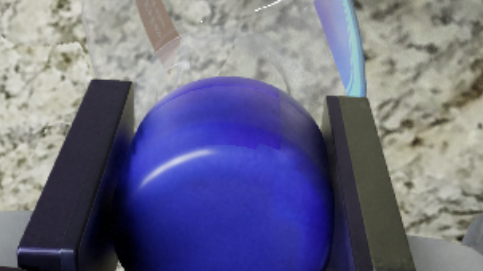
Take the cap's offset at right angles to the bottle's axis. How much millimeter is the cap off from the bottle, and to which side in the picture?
1.9 mm to the right
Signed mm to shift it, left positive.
1.9 mm
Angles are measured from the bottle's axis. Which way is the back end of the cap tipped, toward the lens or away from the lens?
Away from the lens
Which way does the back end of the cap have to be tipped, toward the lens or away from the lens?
Toward the lens
